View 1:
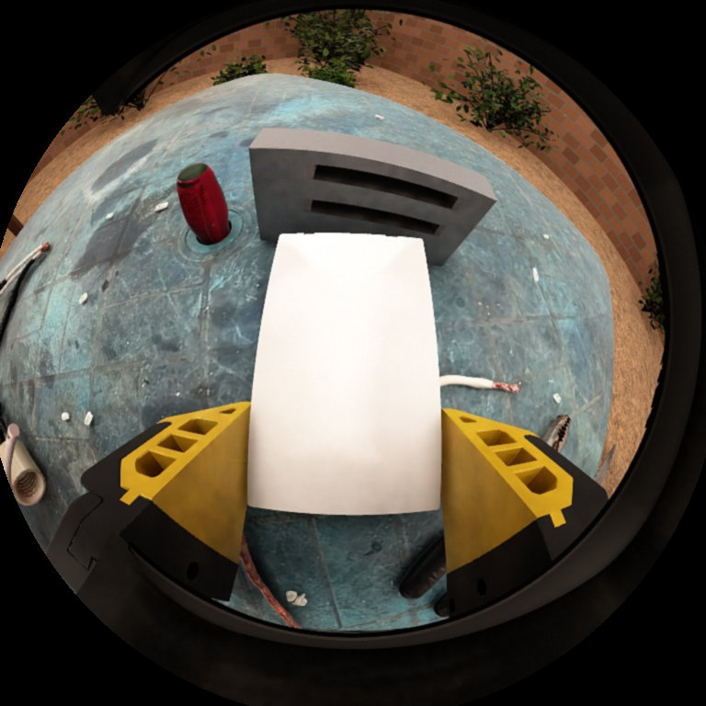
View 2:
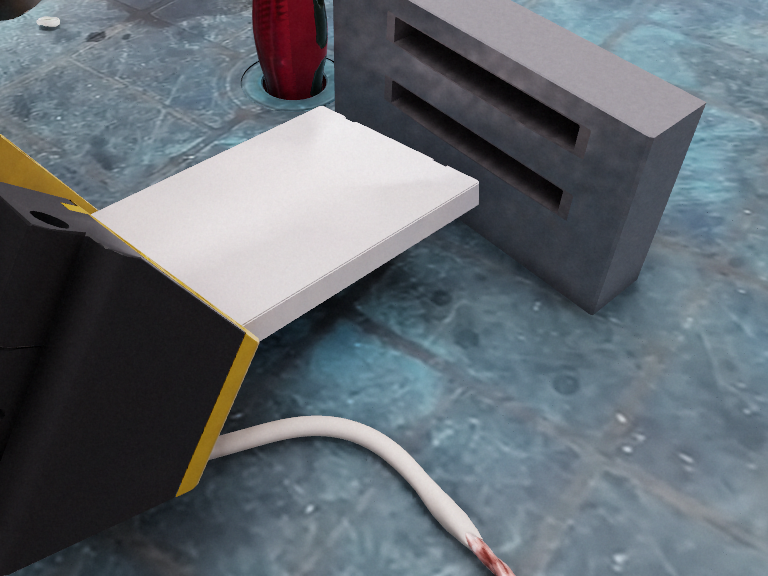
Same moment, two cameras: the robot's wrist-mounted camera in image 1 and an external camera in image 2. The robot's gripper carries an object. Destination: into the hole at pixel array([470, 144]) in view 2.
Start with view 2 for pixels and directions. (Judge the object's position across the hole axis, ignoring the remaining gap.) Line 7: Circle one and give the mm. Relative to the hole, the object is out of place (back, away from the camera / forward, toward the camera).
Back, away from the camera, 9.3 mm
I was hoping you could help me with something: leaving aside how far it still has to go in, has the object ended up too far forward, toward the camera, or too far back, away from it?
back
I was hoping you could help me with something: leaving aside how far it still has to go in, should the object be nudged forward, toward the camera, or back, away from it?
forward
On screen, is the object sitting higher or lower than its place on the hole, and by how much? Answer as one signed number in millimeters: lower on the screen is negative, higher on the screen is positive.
+9.8 mm
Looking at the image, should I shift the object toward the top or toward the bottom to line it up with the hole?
Shift it toward the bottom of the image.
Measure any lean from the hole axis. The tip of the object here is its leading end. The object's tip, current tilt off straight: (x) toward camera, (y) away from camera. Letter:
y
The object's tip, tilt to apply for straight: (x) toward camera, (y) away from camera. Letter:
x
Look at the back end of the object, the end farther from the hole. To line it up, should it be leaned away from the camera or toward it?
Away
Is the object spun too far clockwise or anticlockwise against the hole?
anticlockwise
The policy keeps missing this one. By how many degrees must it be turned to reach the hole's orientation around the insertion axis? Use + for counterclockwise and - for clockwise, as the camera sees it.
-9.7°
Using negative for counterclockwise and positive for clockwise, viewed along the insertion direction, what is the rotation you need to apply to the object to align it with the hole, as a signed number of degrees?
+9.7°
